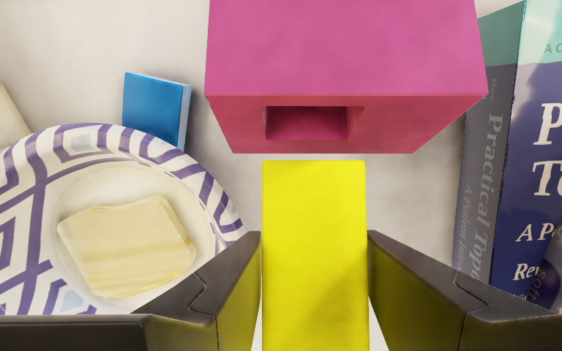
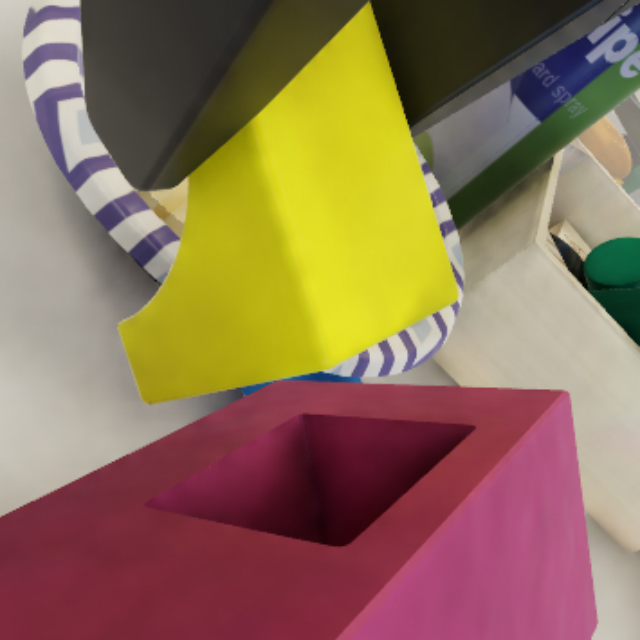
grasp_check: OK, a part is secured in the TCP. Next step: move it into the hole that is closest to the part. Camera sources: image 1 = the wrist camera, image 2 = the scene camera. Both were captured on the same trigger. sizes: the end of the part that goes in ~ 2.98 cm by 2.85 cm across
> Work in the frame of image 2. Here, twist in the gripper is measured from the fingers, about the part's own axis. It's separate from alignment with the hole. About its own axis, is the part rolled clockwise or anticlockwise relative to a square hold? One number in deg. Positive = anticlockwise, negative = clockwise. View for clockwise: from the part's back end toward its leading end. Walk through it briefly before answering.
Across its leading end, its midline runs from (229, 370) to (408, 330)
Square in the fingers, that would run from (231, 369) to (407, 330)
So it's rolled about 1° anticlockwise
=> 1
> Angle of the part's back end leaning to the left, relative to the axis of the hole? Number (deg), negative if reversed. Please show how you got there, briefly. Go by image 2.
Leading end at (309, 352)
20 mm back along its center line: (259, 192)
If it were straight, that would be at (280, 185)
The difference has a component of 22.7 px to the left
At about 8.54 px/mm, that's 22.7 / 8.54 = 2.7 mm
Its back end leans asin(2.7 / 20) = 8° that way, so its leading end points to the right
=> 8
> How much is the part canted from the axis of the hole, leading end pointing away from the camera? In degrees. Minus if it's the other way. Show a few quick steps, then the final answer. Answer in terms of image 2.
If it were straight, the part would be seen about 77° from end-on
It's seen about 84° from end-on
Its back end leans 84 - 77 = 7° further from the camera, so its leading end points nearer to the camera
=> -7
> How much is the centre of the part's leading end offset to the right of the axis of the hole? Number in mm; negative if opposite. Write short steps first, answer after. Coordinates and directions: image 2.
Leading end at (309, 352), hole at (317, 463)
Gap along the axis ≈ 14.4 mm
Pushed straight in, it lands at (329, 465)
Its miss has a component of 12.0 px to the right
Scale that way ≈ 8.12 px/mm
Offset = 12.0 / 8.12 = 1.5 mm
=> 1.5
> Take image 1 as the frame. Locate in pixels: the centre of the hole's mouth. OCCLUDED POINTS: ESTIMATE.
(309, 125)
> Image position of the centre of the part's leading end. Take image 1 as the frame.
(310, 164)
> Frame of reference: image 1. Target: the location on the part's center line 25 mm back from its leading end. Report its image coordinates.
(311, 242)
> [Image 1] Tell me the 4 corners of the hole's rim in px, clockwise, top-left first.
(260, 106), (365, 106), (347, 140), (265, 140)
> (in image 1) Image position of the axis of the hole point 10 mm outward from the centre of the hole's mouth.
(309, 153)
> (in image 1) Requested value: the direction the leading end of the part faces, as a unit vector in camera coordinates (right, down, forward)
[0.00, -1.00, 0.07]
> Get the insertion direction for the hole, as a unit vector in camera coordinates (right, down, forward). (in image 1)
[0.00, -0.97, 0.24]
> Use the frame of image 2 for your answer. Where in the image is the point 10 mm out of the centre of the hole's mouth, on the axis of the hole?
(303, 386)
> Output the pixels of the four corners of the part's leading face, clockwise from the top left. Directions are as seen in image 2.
(140, 409), (297, 340), (464, 299), (330, 372)
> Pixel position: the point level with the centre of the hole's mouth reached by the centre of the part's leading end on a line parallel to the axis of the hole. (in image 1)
(309, 123)
